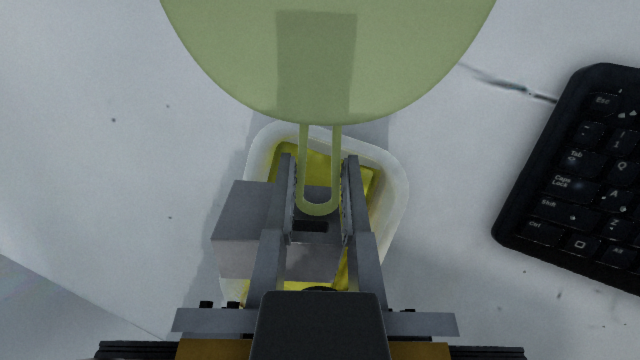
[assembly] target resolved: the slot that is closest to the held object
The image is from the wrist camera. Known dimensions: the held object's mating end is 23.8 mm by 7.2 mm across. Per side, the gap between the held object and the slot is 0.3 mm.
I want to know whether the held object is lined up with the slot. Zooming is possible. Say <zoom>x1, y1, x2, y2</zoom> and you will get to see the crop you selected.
<zoom>220, 40, 430, 250</zoom>
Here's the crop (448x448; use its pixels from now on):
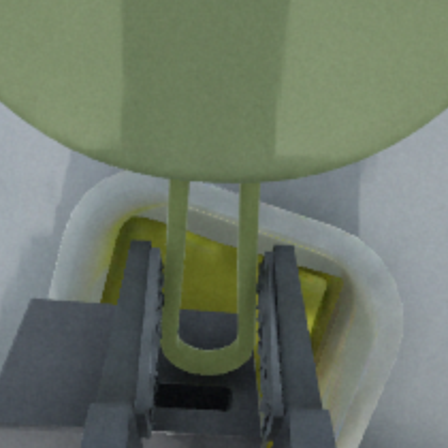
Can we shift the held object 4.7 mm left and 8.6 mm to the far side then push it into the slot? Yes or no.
No. That move goes the wrong way. Tilt the held object's back end 4° right and 5° to the near side, pivoting on its leading end. Move the held object 4.7 mm left and 8.6 mm to the near side. Then slide it straight in.
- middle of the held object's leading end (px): (206, 368)
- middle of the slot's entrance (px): (184, 396)
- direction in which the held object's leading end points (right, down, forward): [-0.04, 0.83, 0.56]
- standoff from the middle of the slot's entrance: 1.8 mm
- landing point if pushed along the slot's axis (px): (205, 373)
